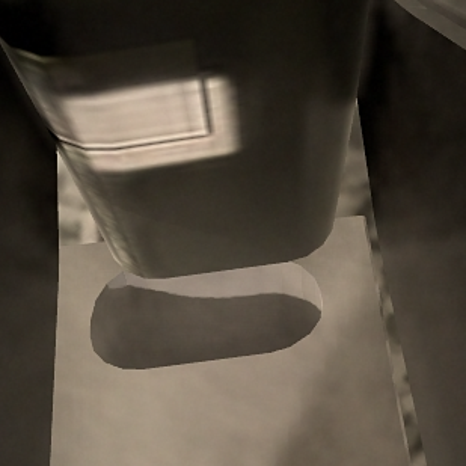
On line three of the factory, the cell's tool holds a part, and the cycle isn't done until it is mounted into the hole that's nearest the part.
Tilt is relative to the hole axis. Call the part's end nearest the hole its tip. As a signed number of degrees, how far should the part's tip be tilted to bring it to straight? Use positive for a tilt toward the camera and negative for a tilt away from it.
+22.6°
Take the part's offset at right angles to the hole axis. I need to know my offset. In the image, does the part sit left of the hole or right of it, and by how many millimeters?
Right of it, 3 mm
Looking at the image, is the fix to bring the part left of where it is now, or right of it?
The fix is to bring it left.
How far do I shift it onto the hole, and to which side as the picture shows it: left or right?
3 mm to the left
